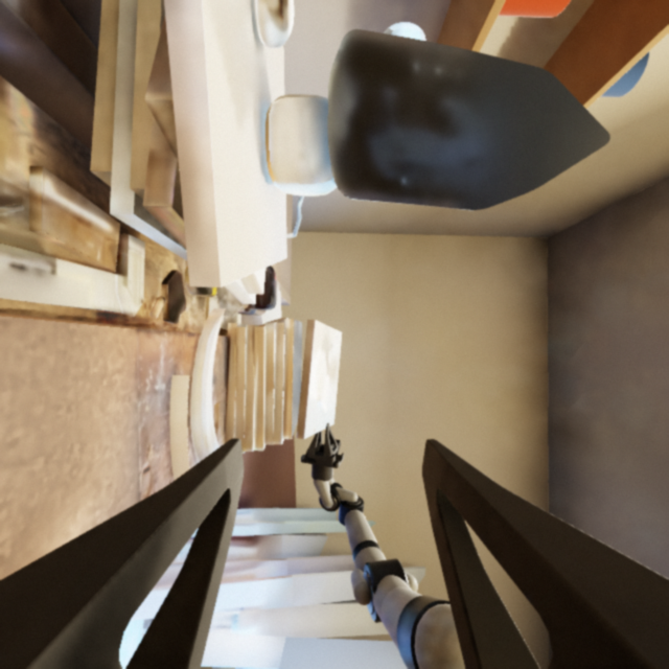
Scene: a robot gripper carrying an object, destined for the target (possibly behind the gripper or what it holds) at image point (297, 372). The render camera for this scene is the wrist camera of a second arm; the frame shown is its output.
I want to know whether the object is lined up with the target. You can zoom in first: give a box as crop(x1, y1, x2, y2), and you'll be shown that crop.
crop(160, 240, 390, 470)
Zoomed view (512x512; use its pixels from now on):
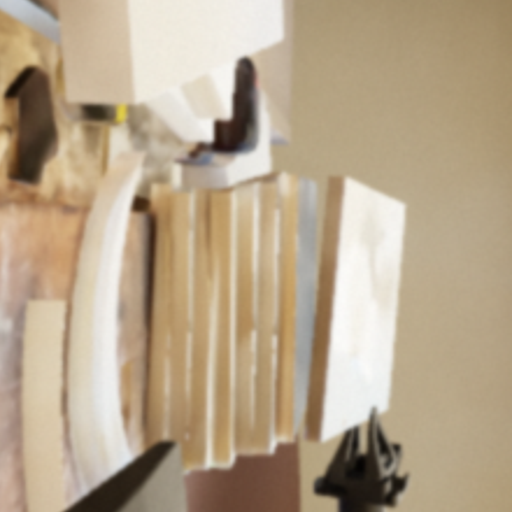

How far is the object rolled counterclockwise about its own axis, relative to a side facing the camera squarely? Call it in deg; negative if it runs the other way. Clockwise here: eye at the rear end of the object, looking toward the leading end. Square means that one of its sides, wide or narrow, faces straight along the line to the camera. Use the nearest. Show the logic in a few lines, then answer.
Across its leading end, its midline runs from [343, 421] to [364, 191]
Square to the camera, that would run from [341, 422] to [365, 192]
So it's rolled about 2° counterclockwise
Final answer: 2

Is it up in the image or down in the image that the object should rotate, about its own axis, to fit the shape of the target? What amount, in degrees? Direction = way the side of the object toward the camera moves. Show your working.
Across its leading end, its midline runs from [343, 421] to [364, 191]
Matched to the target, that would run from [347, 419] to [360, 190]
So it's rolled about 6° up in the image
Final answer: 6° down

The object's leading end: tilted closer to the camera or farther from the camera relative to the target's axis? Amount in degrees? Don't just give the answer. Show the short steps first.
If it were straight, the object would be seen about 88° from end-on
It's seen about 72° from end-on
Its rear end leans 88 - 72 = 16° closer to the camera, so its leading end points farther from the camera
Final answer: 16° farther

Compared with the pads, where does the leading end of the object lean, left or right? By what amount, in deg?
Unclear from this view: somewhere between 118° left and 82° left. I'd look again from closer, or from another side.

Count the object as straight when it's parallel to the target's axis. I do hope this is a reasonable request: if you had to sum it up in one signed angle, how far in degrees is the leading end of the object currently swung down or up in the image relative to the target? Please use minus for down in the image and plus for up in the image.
+4°

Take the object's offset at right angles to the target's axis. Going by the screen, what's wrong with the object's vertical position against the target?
It's low

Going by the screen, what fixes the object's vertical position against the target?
Bring it higher

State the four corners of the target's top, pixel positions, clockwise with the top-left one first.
[297, 174], [317, 182], [313, 385], [292, 443]

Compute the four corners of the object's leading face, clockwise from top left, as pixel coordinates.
[328, 175], [391, 204], [373, 407], [303, 440]

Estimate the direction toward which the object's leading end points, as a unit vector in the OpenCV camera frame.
[-0.96, -0.06, 0.28]

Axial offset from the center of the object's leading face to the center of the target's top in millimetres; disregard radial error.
Can't tell exactly at this size: about 15 to 104 mm. A closer look would help.

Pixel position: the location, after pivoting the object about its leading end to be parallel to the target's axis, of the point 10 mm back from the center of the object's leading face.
[362, 305]

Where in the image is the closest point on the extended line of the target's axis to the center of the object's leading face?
[353, 295]

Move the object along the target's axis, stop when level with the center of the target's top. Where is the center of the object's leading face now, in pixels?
[307, 304]
